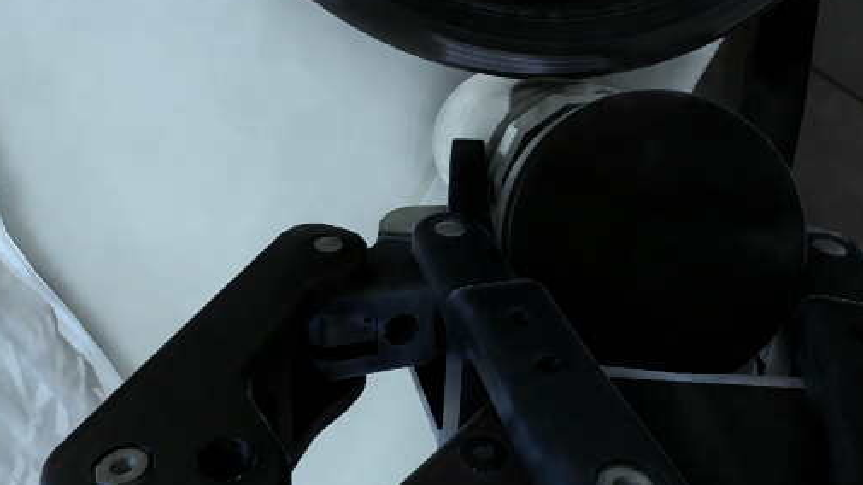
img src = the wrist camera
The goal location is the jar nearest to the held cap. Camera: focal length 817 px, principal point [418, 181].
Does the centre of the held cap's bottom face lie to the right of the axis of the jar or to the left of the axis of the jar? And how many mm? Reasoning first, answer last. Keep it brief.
Leading end at [635, 237], jar at [595, 194]
Gap along the axis ≈ 24.6 mm
Pushed straight on, it lands at [587, 204]
Its miss has a component of 6.8 px to the left
Scale that way ≈ 5.22 px/mm
Offset = 6.8 / 5.22 = 1.3 mm
So: Left, 1.3 mm
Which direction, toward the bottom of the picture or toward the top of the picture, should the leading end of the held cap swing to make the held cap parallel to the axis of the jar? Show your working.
Leading end at [635, 237]
10 mm back along its center line: [654, 242]
If it were straight, that would be at [659, 253]
The difference has a component of 11.5 px toward the top of the picture
At about 6.68 px/mm, that's 11.5 / 6.68 = 1.7 mm
Its rear end leans asin(1.7 / 10) = 10° that way, so its leading end points toward the bottom of the picture
So: Up
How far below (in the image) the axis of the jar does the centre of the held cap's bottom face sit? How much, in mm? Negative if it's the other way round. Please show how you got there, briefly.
Leading end at [635, 237], jar at [595, 194]
Gap along the axis ≈ 24.6 mm
Pushed straight on, it lands at [587, 204]
Its miss has a component of 9.9 px toward the bottom of the picture
Scale that way ≈ 5.25 px/mm
Offset = 9.9 / 5.25 = 1.9 mm
So: 1.9
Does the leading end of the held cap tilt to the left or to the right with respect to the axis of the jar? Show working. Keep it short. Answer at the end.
Leading end at [635, 237]
10 mm back along its center line: [654, 242]
If it were straight, that would be at [659, 253]
The difference has a component of 5.9 px to the left
At about 6.66 px/mm, that's 5.9 / 6.66 = 0.9 mm
Its rear end leans asin(0.9 / 10) = 5° that way, so its leading end points to the right
So: Right
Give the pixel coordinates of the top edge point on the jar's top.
[599, 91]
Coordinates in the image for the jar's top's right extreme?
[694, 192]
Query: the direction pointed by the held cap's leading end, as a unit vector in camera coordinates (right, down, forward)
[-0.01, -0.01, 1.00]
